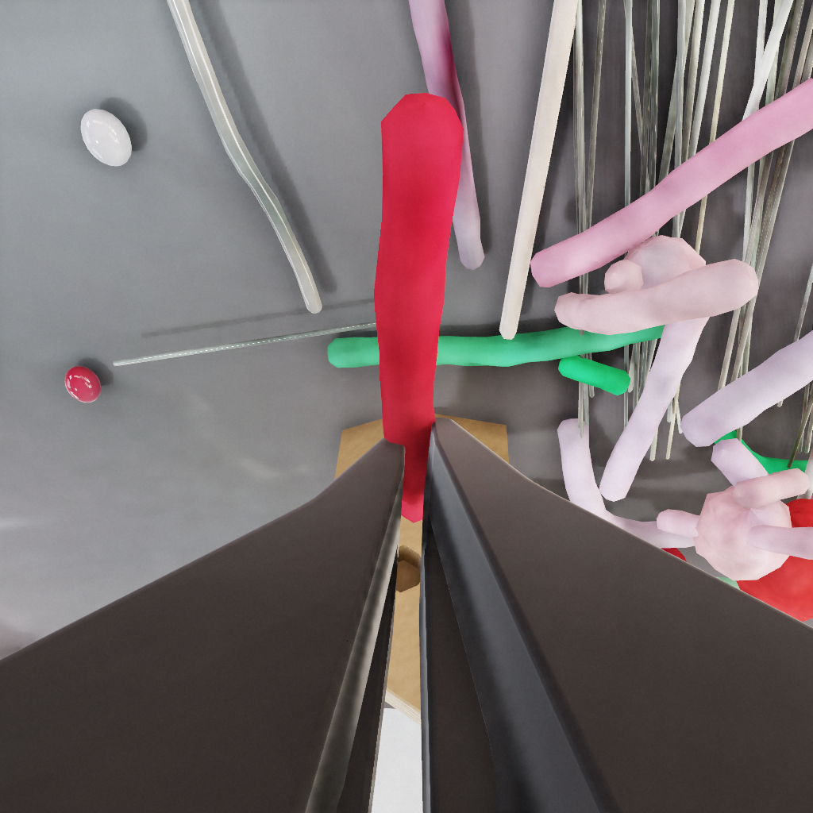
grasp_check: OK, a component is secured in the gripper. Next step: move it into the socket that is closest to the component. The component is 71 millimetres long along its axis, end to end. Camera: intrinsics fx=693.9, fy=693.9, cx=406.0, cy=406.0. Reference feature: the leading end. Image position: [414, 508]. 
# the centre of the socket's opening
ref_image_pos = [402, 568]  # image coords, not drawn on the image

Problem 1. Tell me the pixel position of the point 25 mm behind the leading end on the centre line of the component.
[416, 427]
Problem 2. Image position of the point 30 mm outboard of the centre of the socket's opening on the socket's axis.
[402, 517]
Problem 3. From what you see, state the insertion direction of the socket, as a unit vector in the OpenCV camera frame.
[0.00, 0.48, 0.87]
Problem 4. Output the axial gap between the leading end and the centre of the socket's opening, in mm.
34
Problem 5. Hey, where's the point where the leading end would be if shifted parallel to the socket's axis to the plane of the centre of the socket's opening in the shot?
[412, 569]
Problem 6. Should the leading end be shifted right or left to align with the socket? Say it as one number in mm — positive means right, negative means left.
-2
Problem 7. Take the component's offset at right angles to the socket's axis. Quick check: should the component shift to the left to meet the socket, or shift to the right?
It should shift to the left.
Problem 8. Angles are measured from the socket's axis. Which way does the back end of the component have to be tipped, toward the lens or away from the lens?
Toward the lens
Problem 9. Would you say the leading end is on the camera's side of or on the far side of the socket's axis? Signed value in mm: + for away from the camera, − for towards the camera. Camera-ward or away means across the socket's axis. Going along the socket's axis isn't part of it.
0
